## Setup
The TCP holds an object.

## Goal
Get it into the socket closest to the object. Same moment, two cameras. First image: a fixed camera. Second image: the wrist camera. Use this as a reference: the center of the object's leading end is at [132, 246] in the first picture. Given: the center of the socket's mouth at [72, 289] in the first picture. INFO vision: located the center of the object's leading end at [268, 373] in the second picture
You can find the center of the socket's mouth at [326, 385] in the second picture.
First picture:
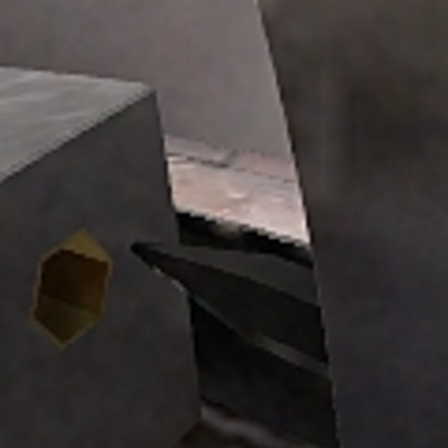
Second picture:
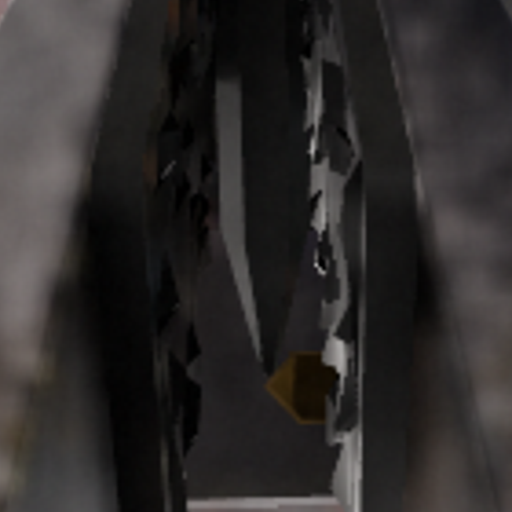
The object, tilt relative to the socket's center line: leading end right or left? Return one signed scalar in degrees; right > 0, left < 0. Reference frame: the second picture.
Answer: 2.5

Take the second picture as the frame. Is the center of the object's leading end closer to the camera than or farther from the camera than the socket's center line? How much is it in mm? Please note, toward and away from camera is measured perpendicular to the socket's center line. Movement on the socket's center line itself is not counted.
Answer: Closer, 3.1 mm

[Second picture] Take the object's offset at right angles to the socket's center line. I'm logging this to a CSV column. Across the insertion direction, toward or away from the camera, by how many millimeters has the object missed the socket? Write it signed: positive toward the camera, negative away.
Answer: 3.1

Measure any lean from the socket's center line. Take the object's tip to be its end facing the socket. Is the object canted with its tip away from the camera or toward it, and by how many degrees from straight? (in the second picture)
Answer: Tip toward the camera, 6.3°

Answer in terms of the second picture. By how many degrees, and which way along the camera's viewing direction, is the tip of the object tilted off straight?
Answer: 6.3° toward the camera

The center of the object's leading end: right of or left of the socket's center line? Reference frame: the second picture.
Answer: Left
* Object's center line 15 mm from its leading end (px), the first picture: [272, 303]
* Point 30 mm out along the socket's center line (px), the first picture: [359, 400]
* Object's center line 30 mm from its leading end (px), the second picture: [261, 47]
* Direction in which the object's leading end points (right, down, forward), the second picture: [0.02, 0.98, 0.18]
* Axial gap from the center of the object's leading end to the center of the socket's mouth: 3.3 mm
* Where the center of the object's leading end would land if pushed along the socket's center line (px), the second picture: [268, 405]
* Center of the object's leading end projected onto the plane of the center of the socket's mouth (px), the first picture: [106, 238]

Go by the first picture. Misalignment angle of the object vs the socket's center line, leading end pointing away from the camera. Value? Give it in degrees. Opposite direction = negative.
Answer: -5.8

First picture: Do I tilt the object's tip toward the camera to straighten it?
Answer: No.
